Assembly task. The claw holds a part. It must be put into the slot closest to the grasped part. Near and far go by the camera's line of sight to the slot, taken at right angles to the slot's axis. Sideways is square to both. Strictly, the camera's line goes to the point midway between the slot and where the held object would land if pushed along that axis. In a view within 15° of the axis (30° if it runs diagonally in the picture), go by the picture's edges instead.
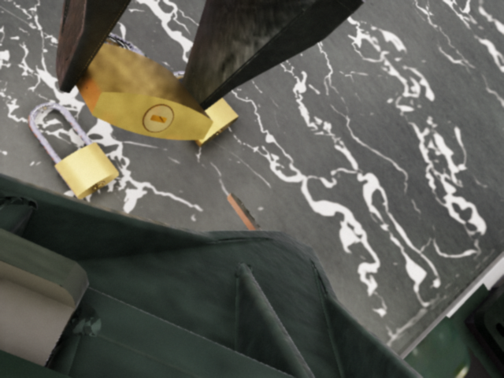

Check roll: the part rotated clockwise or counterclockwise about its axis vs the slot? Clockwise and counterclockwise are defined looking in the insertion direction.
Clockwise

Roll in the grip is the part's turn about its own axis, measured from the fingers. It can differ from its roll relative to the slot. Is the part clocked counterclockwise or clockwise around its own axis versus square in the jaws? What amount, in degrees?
Clockwise, 10°

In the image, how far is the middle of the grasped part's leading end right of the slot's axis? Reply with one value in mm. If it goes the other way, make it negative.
4.0

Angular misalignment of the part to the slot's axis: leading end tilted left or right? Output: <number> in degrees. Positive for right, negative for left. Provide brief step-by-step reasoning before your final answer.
Leading end at x=230, y=195
10 mm back along its center line: x=245, y=216
If it were straight, that would be at x=246, y=216
The difference has a component of 0.5 px left
At about 3.36 px/mm, that's 0.5 / 3.36 = 0.1 mm
Its rear end leans asin(0.1 / 10) = 1° that way, so its leading end points right
Answer: 1

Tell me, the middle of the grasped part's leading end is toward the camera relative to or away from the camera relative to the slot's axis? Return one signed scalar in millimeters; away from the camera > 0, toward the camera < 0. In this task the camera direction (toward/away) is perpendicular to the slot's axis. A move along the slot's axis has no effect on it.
4.2

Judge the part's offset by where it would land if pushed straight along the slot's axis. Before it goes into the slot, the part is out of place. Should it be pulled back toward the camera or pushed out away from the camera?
Pulled back
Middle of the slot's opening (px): x=158, y=119
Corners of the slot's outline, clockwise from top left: x=152, y=114, x=167, y=117, x=164, y=123, x=149, y=120
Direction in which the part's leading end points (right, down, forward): [-0.49, -0.62, 0.61]
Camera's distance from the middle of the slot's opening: 16.7 cm
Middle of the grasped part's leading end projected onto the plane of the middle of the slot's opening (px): x=173, y=119
